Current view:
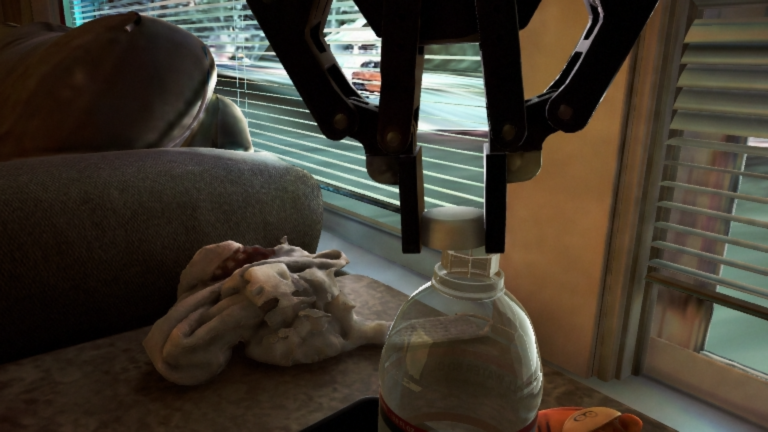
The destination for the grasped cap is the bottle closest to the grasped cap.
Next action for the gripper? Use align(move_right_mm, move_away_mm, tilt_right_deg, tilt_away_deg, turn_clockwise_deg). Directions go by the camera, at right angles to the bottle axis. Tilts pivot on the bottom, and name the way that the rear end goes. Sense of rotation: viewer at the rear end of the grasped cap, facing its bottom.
align(6.6, -2.6, 5, -2, 0)
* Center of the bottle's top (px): (471, 248)
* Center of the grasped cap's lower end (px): (454, 240)
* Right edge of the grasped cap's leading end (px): (489, 240)
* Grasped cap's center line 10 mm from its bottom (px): (453, 215)
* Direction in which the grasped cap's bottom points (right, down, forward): [0.05, 0.97, 0.23]
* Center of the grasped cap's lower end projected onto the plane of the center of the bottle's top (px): (453, 244)
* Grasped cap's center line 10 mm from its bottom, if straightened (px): (456, 215)
